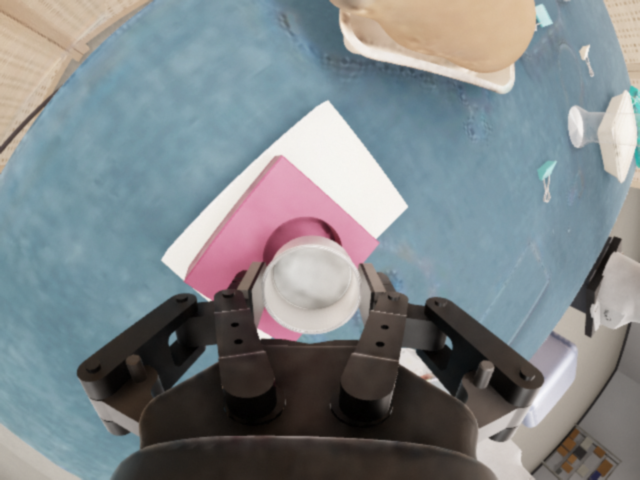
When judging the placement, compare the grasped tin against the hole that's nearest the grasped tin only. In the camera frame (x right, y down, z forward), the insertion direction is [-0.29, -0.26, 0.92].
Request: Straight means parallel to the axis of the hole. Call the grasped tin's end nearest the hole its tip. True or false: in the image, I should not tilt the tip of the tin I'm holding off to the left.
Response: False
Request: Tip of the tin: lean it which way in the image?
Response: Left
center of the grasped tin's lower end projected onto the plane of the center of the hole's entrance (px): [305, 265]
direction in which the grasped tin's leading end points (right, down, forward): [-0.02, -0.32, 0.95]
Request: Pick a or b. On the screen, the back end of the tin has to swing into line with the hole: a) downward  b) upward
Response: b
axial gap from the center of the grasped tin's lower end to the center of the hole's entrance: 15 mm
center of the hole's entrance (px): [304, 257]
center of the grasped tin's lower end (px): [311, 274]
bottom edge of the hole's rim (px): [304, 294]
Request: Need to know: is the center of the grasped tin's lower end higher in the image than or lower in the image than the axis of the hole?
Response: lower
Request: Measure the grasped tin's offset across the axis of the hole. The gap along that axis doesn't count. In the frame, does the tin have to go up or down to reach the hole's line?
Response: It has to go up in the frame.
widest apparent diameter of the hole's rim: 82 px
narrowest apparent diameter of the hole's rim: 75 px
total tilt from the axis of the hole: 15.9 degrees
